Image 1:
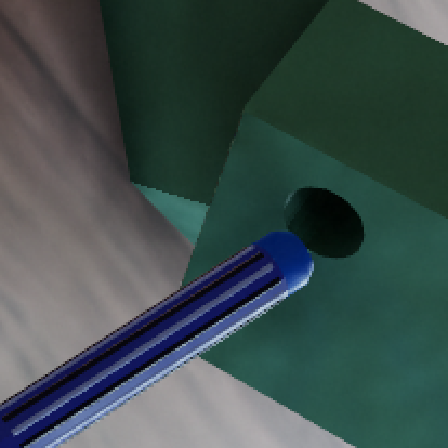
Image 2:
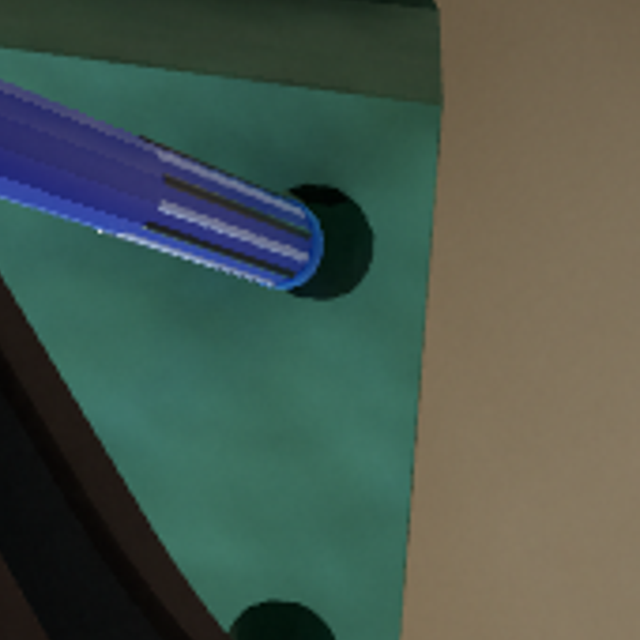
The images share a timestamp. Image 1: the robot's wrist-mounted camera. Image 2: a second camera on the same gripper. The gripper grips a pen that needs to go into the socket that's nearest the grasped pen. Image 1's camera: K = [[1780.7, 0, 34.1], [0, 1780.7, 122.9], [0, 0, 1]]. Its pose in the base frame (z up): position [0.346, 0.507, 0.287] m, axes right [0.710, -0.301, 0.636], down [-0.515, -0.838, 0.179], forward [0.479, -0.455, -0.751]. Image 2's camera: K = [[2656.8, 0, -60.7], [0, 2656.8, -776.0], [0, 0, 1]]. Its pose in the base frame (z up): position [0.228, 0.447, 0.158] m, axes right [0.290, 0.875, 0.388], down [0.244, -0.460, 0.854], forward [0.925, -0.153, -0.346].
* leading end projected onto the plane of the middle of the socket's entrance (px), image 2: (289,229)
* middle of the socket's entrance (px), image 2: (315,242)
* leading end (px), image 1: (298,251)
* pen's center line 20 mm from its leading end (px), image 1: (146,350)

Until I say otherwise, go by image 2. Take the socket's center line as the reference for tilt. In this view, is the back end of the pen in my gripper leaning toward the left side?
Yes

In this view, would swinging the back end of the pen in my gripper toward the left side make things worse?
Yes
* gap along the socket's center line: 3 mm
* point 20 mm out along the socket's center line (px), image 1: (242,340)
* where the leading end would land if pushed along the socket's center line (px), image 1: (311,232)

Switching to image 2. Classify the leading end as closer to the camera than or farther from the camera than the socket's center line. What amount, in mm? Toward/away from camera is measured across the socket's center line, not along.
1 mm closer

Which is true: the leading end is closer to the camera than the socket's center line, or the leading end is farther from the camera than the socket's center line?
closer

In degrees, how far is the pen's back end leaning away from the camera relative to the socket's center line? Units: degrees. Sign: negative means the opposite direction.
-25

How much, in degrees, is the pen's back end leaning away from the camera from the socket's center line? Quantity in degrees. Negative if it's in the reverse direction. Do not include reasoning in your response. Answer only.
-25
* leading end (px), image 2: (287,245)
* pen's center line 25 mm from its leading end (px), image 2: (179,205)
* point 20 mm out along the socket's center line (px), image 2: (306,346)
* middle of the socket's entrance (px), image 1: (323,223)

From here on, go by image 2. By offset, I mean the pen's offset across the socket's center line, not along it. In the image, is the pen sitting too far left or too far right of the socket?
Left

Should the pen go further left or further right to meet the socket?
right

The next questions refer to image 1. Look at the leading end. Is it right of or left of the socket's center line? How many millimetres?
0 mm
